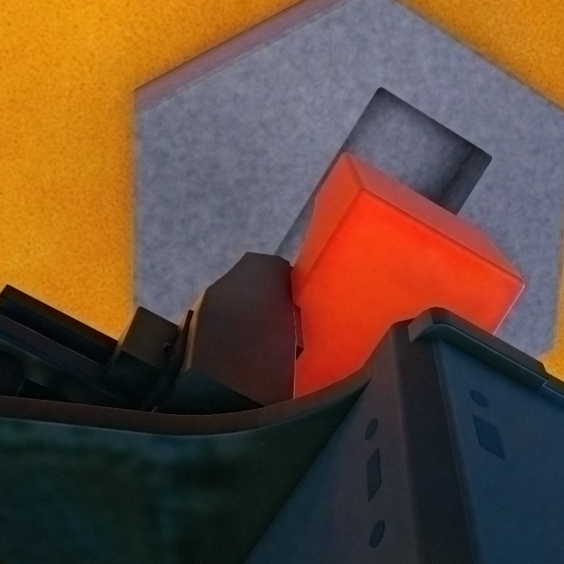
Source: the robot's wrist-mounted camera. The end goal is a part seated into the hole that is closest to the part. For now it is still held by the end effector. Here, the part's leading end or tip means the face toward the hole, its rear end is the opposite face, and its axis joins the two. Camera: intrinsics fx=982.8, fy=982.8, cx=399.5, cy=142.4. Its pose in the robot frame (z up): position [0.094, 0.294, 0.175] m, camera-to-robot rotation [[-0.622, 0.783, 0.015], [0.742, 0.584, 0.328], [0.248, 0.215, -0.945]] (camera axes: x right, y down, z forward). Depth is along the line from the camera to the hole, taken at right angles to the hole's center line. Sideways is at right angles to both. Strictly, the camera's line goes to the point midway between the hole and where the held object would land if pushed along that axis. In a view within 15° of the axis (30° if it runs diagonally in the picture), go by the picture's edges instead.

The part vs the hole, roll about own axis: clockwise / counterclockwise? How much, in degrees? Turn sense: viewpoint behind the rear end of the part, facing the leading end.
1° counterclockwise
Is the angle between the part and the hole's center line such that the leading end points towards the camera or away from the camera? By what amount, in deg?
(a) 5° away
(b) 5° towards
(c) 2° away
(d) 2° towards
a
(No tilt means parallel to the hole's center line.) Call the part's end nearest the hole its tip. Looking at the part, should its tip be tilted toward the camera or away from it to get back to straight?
toward
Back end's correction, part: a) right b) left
a
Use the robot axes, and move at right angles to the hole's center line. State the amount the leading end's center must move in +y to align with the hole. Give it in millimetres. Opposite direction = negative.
+6.7
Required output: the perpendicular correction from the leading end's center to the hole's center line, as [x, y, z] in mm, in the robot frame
[-12.3, 6.7, 0.0]
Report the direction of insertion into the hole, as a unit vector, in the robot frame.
[0.00, 0.00, -1.00]
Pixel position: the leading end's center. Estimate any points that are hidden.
(328, 330)
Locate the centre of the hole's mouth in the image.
(362, 241)
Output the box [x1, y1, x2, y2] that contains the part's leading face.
[171, 149, 483, 500]
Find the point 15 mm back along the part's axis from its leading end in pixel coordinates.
(335, 364)
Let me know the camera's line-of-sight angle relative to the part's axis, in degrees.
21
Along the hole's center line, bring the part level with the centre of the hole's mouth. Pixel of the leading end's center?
(300, 269)
